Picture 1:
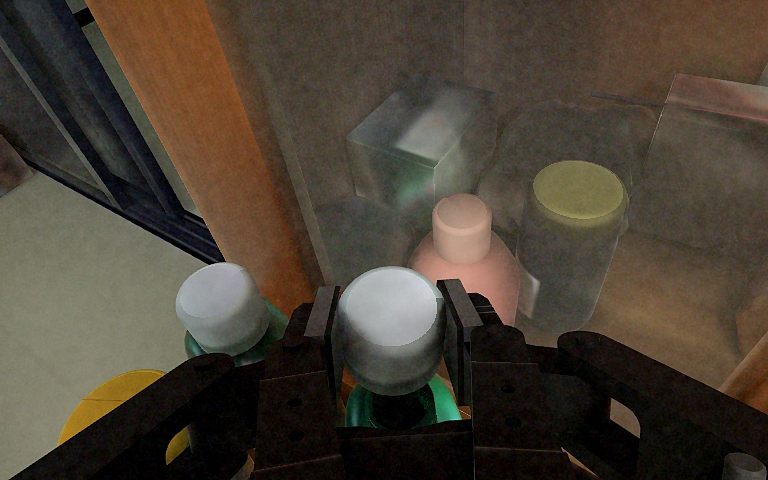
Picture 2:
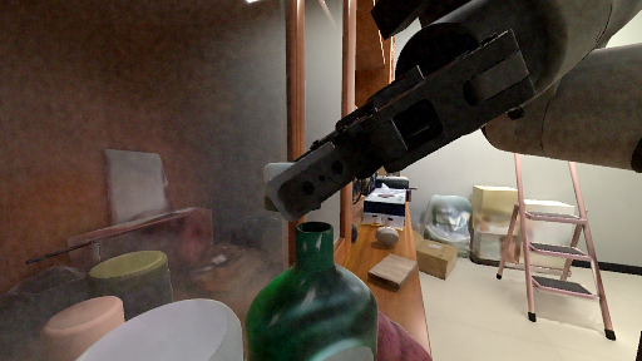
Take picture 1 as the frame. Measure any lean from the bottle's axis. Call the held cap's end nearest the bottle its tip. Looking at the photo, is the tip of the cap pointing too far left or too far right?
It's pointing too far left.
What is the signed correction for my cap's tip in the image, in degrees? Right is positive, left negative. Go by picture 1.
4.7°
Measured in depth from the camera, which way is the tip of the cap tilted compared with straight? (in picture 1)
Away from the camera
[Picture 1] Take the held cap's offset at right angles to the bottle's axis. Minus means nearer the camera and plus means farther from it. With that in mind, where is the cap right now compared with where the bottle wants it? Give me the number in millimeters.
+12 mm
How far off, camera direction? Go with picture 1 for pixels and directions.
12 mm too far from the camera.
